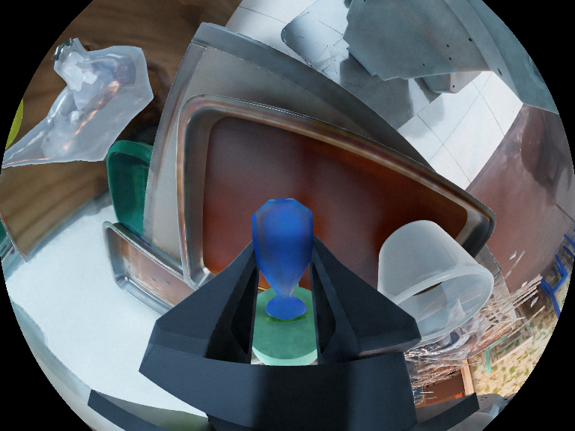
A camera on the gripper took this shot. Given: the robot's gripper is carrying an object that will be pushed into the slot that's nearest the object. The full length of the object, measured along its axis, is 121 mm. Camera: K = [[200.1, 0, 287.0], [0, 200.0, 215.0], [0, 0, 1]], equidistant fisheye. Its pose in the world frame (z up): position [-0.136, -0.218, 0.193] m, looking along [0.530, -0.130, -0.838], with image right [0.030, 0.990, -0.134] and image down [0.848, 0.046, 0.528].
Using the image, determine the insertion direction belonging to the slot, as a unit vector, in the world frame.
[1.00, 0.00, 0.00]
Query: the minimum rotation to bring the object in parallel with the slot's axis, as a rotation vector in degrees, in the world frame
[0, -6, 2]
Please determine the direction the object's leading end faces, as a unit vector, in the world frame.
[0.99, -0.03, -0.10]
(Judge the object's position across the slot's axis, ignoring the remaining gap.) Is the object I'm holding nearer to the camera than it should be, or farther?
It's nearer than it should be.
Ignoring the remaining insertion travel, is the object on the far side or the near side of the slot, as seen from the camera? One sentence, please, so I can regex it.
It is on the near side.
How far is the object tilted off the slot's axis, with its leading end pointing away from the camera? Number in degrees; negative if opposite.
+6
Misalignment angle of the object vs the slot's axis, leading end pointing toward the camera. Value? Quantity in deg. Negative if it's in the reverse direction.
-6
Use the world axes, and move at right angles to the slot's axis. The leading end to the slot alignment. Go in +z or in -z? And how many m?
-z, 0.0036 m
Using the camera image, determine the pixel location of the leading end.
(286, 318)
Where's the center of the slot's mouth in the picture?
(286, 318)
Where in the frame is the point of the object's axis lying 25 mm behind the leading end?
(285, 306)
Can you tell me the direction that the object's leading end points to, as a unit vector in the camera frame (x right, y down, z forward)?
[0.01, 0.79, 0.62]
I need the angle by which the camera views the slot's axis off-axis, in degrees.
29 degrees
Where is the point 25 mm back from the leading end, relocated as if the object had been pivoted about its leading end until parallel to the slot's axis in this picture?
(285, 303)
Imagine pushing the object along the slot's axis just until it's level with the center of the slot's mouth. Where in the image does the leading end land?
(286, 322)
